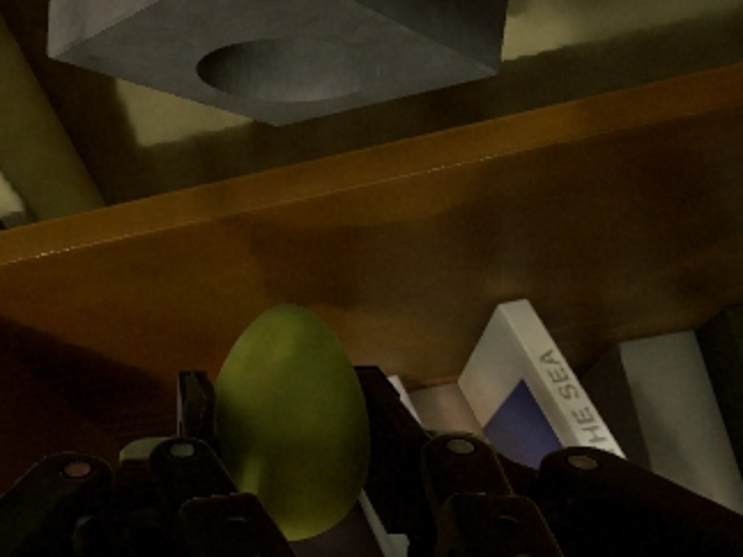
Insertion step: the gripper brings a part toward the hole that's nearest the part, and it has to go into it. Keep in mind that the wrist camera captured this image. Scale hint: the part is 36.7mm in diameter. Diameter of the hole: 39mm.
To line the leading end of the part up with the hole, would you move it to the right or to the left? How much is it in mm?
left, 5.5 mm

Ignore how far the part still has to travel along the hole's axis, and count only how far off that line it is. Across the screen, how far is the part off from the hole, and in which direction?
5.5 mm to the right

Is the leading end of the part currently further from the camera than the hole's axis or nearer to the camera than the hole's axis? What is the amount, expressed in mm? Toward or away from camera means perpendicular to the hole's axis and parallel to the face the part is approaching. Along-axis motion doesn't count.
further, 7.3 mm

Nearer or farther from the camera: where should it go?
nearer

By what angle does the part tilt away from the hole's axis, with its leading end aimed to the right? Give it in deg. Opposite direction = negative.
-4

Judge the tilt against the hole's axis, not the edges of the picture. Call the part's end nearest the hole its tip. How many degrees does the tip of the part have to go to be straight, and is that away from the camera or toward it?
19°, toward the camera

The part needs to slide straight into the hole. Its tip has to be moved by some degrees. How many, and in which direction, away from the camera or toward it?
19 degrees, toward the camera.

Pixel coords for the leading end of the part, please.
[288, 306]

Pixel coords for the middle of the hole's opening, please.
[285, 74]

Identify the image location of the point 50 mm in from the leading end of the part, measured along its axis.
[283, 521]

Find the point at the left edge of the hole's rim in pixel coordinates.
[196, 72]

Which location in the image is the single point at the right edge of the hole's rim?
[378, 75]

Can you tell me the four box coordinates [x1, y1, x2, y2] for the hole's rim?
[196, 38, 379, 101]

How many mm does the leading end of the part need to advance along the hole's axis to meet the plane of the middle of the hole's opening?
49.6 mm

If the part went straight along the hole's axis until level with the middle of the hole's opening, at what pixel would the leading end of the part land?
[310, 85]

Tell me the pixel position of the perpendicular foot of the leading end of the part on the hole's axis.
[264, 303]
